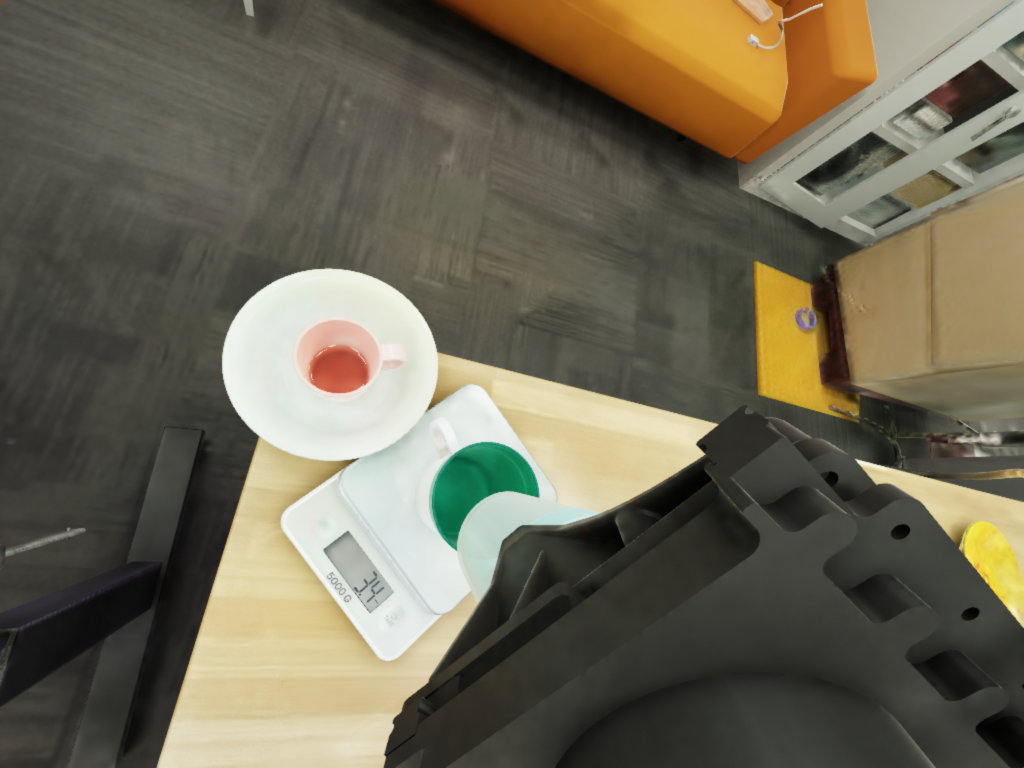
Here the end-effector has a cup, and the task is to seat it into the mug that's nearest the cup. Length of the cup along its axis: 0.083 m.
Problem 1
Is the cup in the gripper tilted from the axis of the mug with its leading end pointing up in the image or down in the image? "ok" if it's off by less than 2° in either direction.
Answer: Up

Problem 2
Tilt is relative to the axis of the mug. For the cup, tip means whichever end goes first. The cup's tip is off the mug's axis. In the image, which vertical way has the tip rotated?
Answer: Up

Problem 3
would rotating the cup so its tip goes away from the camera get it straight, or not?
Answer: yes

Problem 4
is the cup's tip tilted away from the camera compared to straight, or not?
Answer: no

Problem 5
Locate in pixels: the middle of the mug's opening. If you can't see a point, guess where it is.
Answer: (488, 498)

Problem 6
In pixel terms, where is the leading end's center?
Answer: (501, 538)

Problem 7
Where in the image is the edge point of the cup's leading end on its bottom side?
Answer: (486, 586)

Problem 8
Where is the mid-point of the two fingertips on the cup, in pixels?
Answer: (519, 537)

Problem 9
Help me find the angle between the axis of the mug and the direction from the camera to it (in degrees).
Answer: 19°

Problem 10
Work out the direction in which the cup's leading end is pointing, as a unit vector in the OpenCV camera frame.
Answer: [-0.44, 0.00, 0.90]

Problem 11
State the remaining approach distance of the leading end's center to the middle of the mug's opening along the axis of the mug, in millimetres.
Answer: 29 mm

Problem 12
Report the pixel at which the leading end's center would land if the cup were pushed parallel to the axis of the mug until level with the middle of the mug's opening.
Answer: (485, 532)
